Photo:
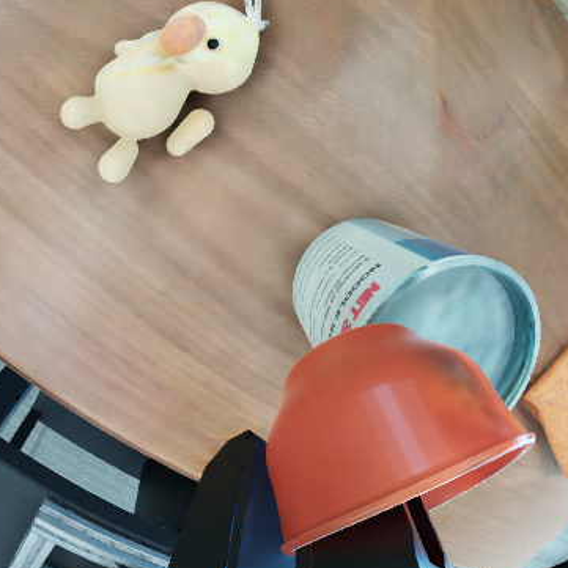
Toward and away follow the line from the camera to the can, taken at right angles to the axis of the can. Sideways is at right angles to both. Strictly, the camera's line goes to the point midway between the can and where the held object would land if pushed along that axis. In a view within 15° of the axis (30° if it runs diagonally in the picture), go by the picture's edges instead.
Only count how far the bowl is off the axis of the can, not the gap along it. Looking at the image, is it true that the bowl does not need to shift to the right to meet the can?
No

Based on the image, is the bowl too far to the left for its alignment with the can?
Yes

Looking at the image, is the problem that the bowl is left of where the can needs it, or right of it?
It's left of it.

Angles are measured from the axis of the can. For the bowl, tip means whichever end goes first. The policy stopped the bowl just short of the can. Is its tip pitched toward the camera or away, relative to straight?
Its tip is pitched toward the camera.

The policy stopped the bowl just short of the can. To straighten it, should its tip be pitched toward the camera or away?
Its tip should be pitched away from the camera.

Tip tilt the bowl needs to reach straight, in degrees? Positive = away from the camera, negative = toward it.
+28°

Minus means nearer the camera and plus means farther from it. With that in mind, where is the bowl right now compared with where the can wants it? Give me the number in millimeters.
-33.6 mm

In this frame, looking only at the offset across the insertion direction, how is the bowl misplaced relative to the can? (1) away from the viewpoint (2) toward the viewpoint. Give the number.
2
